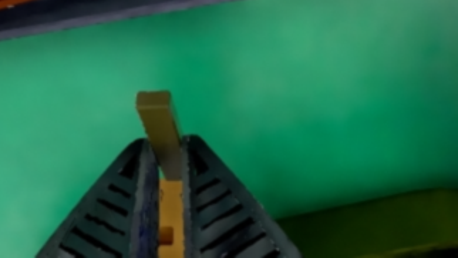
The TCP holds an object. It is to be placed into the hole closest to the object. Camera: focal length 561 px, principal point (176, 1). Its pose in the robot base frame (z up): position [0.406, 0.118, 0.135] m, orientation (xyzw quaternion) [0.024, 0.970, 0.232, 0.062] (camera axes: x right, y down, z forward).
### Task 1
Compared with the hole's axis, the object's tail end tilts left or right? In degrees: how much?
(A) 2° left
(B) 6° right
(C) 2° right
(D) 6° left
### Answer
A

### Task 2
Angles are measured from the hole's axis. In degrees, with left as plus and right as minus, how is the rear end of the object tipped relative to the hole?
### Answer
+2°

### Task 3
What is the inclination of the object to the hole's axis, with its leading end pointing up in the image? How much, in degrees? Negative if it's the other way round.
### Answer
-7

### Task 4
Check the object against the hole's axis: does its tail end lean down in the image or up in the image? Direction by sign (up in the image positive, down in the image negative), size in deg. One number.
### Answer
+7

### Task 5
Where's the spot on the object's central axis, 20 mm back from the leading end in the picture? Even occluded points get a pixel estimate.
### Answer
(162, 127)

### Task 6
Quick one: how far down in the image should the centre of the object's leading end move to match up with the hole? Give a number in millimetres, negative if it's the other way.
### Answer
+7.5

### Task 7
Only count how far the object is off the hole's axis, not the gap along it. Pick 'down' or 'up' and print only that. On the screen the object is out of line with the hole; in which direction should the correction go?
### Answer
down

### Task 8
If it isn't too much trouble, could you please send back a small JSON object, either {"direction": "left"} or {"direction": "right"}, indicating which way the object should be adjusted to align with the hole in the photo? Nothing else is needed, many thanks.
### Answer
{"direction": "left"}

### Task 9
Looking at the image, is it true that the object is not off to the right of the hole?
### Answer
No

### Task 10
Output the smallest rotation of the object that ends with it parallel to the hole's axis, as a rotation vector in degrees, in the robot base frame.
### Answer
[-7, -1, -2]

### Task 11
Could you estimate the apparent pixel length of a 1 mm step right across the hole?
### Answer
4.2

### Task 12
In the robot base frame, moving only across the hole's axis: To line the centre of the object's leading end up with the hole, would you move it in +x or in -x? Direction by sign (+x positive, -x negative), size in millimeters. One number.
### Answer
+7.1

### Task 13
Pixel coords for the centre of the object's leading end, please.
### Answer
(179, 173)

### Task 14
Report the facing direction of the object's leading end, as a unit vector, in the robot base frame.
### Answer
[-0.05, 0.92, -0.38]

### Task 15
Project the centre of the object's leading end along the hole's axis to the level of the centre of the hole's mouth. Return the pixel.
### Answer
(190, 202)

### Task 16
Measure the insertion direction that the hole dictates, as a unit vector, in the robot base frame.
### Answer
[0.00, 0.87, -0.49]

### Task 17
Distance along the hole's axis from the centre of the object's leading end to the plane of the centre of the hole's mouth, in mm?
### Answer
Can't tell exactly from nearly end-on: about 17 to 32 mm. A side view would help.

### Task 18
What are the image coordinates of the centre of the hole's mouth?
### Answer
(159, 235)

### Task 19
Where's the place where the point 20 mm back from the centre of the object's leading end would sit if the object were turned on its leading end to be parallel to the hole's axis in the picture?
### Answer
(166, 140)

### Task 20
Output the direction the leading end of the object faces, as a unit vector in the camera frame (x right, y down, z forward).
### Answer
[0.16, 0.65, 0.74]

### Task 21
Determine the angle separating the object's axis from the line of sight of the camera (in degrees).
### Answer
26

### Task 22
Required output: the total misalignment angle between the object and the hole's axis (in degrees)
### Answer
8
